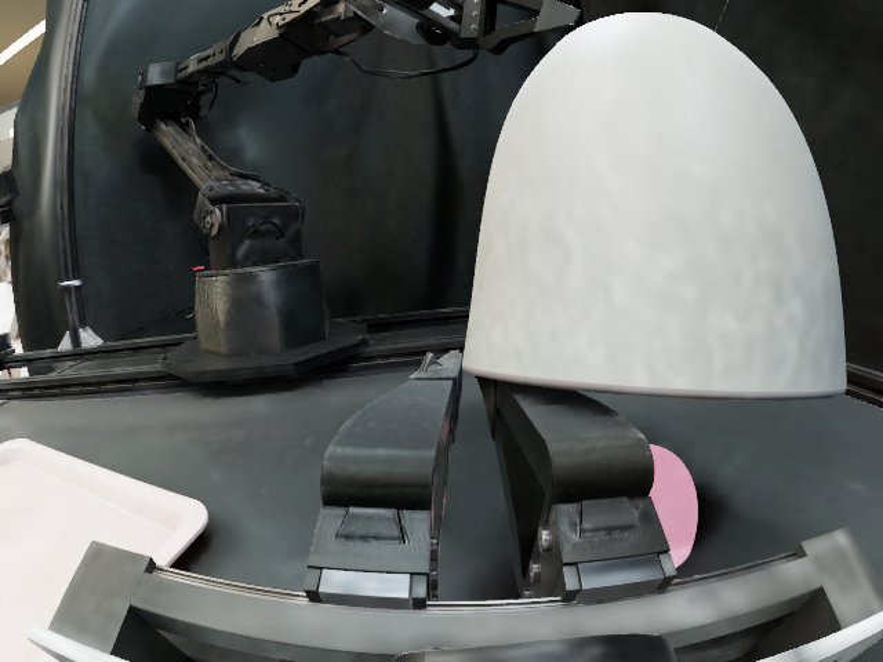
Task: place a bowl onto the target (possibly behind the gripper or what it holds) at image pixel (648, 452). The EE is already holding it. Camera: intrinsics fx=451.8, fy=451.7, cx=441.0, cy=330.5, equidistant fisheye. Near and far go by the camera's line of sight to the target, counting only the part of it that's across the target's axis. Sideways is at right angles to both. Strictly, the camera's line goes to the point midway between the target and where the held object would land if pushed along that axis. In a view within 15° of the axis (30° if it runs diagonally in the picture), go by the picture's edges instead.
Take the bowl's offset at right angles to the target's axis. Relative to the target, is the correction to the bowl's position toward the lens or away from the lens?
Toward the lens

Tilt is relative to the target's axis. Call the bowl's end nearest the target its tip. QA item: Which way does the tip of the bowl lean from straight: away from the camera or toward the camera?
The tip leans 14.9° toward the camera.
